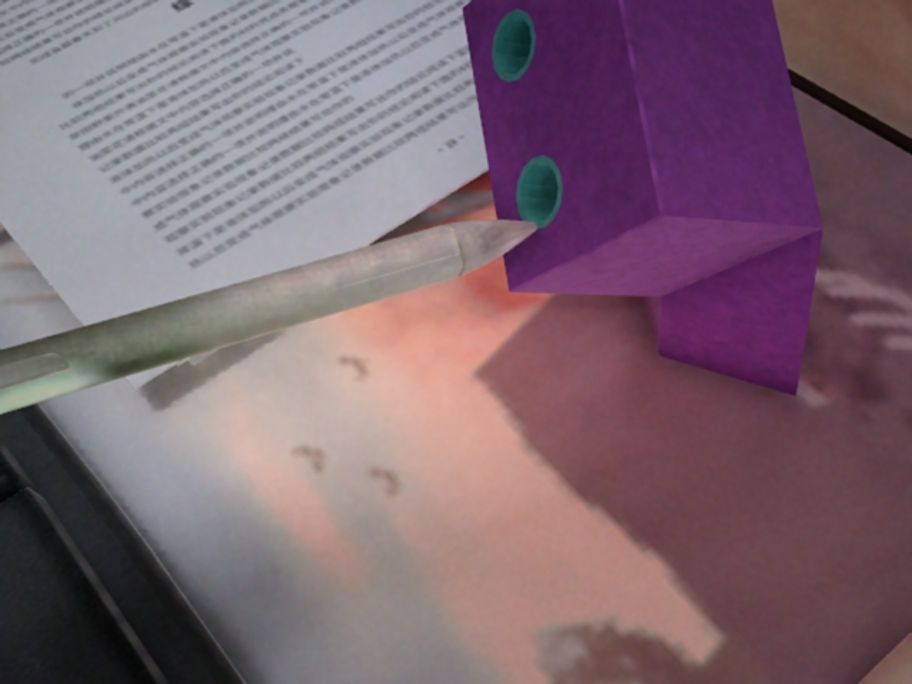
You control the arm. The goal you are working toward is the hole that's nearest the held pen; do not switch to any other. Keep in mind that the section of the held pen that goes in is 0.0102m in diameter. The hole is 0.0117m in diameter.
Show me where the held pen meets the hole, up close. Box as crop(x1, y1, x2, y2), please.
crop(340, 30, 650, 340)
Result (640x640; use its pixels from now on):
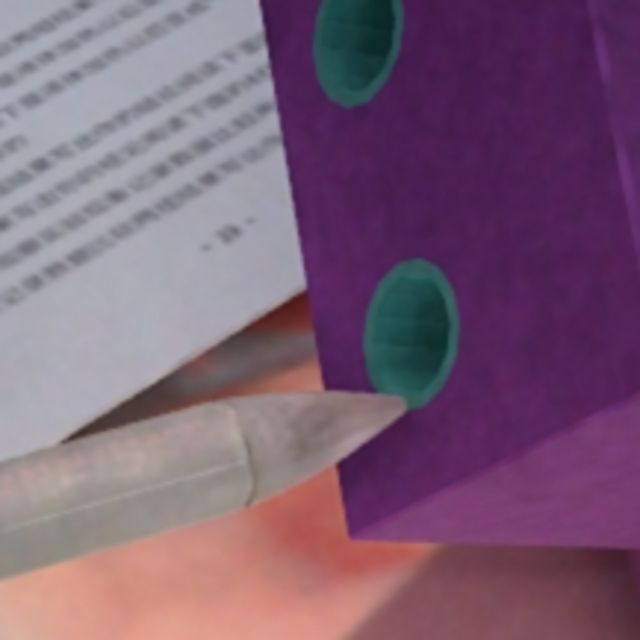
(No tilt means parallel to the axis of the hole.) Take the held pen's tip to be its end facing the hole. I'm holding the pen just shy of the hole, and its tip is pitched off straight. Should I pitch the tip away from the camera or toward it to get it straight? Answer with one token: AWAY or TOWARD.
AWAY
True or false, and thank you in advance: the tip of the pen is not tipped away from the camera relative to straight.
True
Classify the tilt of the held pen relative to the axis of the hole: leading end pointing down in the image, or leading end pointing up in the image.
up
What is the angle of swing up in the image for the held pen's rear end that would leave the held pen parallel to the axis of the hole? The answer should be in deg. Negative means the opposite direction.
18
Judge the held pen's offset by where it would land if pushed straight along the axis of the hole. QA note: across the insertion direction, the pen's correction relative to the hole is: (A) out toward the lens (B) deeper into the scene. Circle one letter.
B
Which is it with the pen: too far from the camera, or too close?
Too close to the camera, 6.6 mm.
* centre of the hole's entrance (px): (410, 334)
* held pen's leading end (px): (403, 404)
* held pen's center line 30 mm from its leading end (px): (101, 491)
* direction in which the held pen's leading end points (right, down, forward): [0.90, -0.29, 0.33]
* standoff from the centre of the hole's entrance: 5.4 mm
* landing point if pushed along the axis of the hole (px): (448, 407)
